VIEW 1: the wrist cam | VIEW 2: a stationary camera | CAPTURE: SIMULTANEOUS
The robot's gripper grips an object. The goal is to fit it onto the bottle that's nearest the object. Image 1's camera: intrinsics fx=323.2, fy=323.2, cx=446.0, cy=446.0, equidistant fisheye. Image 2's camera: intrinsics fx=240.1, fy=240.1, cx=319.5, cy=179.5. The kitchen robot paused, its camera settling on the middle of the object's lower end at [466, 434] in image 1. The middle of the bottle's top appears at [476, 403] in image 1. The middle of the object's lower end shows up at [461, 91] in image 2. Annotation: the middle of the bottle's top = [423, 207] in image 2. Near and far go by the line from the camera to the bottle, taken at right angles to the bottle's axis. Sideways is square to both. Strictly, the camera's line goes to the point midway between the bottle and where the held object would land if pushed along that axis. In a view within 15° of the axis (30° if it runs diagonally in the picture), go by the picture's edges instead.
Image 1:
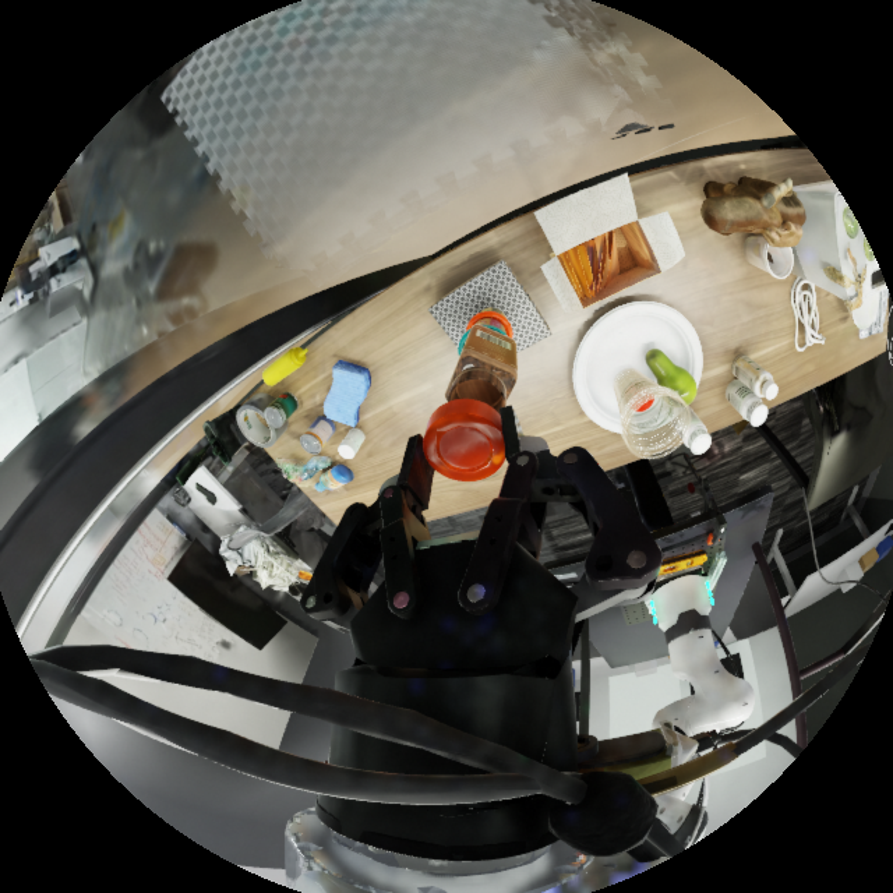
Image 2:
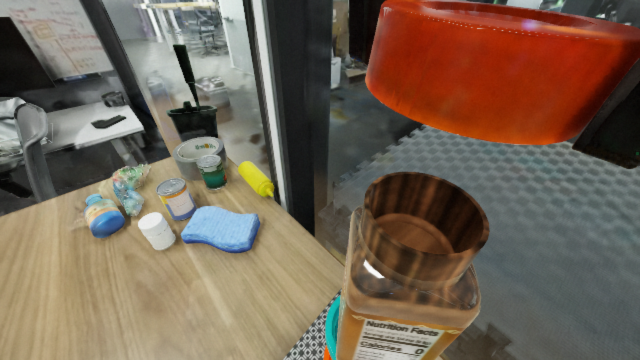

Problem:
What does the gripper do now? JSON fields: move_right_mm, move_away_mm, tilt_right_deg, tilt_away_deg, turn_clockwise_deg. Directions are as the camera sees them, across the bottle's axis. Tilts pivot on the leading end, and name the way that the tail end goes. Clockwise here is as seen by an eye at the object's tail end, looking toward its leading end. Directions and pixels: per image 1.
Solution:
{"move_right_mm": 2.2, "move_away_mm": -0.3, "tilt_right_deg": -3, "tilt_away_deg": 3, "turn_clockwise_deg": 0}
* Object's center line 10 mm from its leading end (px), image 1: [465, 444]
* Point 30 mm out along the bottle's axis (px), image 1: [471, 429]
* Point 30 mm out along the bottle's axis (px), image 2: [458, 118]
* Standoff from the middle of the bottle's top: 35.6 mm
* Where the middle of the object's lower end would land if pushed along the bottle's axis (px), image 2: [420, 202]
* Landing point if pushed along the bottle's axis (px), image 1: [473, 403]
